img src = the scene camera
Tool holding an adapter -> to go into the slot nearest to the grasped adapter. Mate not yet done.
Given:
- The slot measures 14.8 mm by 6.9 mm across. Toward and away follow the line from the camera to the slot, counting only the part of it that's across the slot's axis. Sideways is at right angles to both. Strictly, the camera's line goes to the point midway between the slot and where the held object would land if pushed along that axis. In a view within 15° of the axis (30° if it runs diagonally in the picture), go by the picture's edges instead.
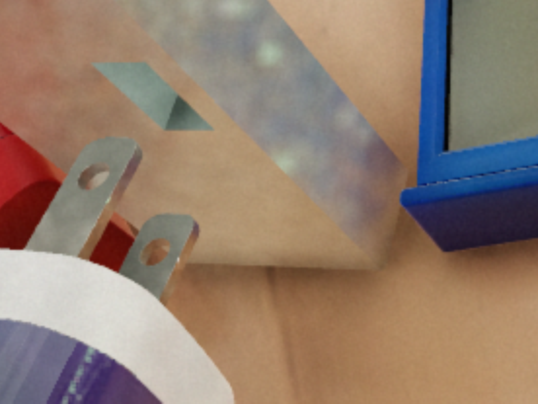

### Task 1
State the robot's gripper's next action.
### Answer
Swing the adapter's tail end 6.6 deg right and 7.4 deg away from the camera, pivoting on its leading end. Shift the adapter 2.5 mm left and 5.2 mm away from the camera. Then guide it straight in.
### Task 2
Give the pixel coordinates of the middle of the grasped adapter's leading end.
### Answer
[149, 180]
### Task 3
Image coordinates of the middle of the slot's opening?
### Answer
[154, 97]
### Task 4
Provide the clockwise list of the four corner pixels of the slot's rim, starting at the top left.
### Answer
[90, 63], [144, 61], [215, 130], [163, 130]
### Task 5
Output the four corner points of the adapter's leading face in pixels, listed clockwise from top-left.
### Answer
[90, 135], [142, 136], [205, 221], [155, 219]
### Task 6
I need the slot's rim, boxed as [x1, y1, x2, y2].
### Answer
[90, 61, 215, 130]
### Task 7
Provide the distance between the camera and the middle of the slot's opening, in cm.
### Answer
13.8 cm
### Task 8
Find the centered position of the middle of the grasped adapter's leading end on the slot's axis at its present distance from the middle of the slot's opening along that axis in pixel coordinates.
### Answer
[119, 189]
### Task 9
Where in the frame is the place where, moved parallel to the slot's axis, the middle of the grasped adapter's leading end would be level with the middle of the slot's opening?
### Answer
[184, 86]
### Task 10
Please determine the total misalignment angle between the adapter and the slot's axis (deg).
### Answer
9.9 deg
